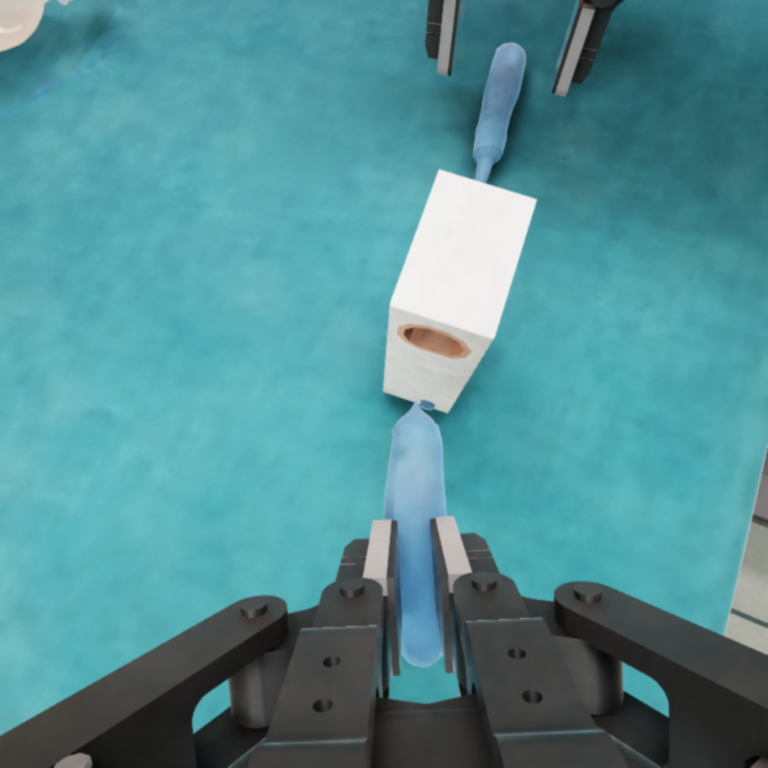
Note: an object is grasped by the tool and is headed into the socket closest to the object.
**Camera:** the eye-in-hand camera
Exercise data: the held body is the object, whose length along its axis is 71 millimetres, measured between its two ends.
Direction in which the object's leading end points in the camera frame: [0.03, -0.96, 0.26]
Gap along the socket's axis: 15.8 mm
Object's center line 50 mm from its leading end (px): (413, 580)
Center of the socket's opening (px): (433, 342)
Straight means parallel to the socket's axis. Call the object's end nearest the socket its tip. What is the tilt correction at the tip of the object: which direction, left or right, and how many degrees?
Right, 17.4°
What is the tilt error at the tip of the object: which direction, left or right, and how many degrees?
Left, 17.4°
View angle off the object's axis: 76.2°
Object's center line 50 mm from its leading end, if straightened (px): (358, 569)
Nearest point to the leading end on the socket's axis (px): (416, 392)
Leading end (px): (415, 399)
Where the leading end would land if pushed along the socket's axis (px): (432, 350)
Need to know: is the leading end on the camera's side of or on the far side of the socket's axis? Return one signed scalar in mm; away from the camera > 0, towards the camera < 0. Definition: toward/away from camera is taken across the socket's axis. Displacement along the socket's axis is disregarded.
7.2
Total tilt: 17.4°
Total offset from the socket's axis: 7.2 mm
